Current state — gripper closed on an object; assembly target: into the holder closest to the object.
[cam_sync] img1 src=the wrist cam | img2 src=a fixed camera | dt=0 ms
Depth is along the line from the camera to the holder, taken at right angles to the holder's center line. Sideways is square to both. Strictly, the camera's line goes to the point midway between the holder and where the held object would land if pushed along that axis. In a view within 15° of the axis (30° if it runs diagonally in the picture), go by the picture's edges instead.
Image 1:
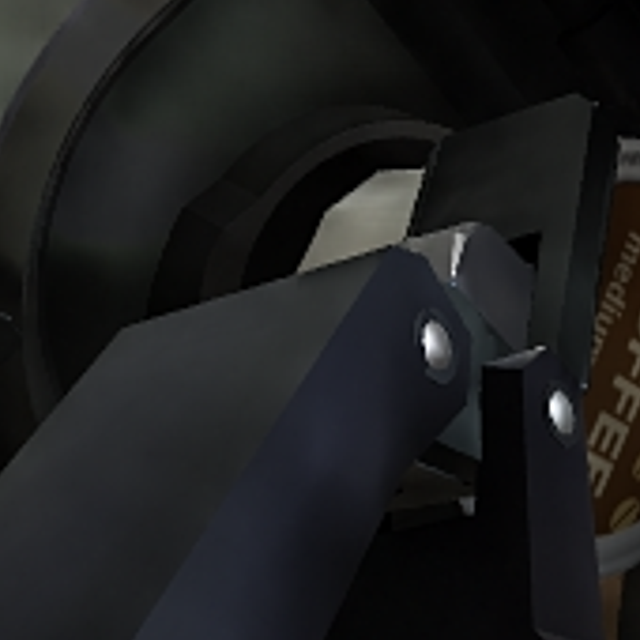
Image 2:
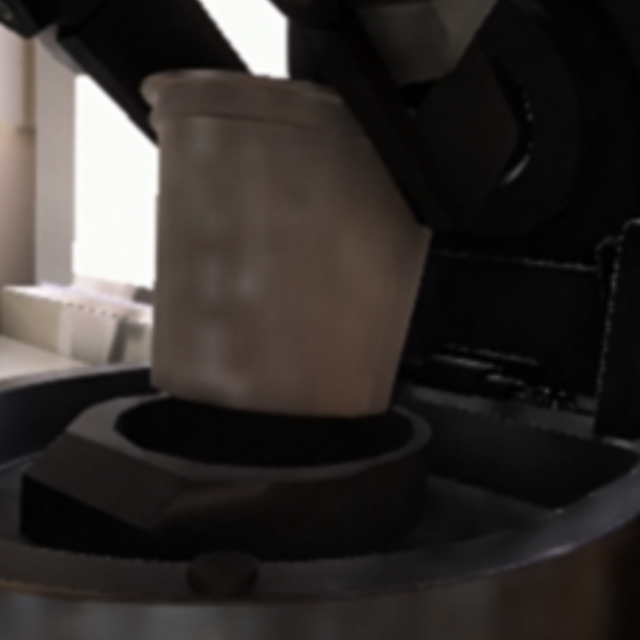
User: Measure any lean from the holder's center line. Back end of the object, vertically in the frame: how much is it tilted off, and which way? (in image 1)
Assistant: 8°, up
